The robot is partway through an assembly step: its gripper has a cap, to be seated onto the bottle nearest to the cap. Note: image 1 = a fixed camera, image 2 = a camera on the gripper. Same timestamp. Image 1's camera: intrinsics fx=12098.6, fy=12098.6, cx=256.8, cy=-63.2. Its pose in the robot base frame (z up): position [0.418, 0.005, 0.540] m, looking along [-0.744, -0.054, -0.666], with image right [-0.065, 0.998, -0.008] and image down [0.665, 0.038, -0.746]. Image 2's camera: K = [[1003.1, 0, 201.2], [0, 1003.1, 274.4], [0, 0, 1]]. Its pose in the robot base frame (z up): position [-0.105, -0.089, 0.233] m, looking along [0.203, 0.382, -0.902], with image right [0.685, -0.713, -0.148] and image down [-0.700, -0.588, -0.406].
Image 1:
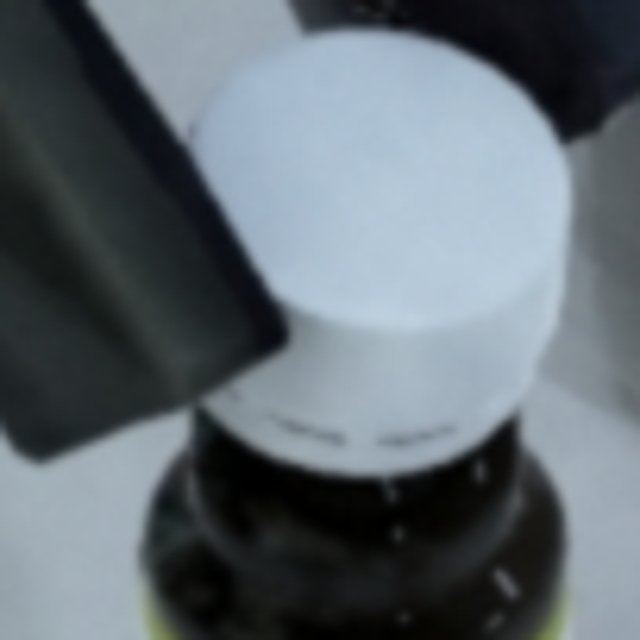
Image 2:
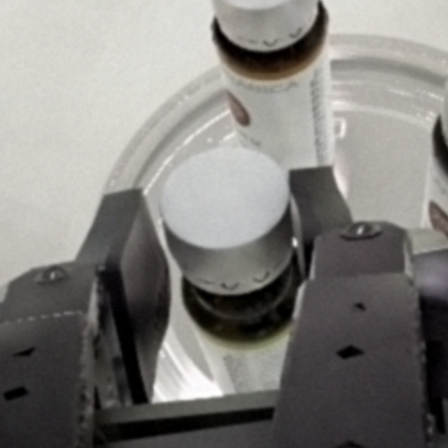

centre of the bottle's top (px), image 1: x=354, y=416
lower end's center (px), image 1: x=350, y=328
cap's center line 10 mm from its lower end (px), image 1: x=372, y=215
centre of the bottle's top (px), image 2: x=237, y=260
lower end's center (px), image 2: x=234, y=244
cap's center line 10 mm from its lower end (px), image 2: x=226, y=208
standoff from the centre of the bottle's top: 0.66 cm
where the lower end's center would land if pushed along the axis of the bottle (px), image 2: x=238, y=261
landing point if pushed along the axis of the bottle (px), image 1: x=350, y=415
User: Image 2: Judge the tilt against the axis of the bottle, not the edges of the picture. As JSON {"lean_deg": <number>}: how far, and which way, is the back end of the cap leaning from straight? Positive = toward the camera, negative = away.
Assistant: {"lean_deg": -10}
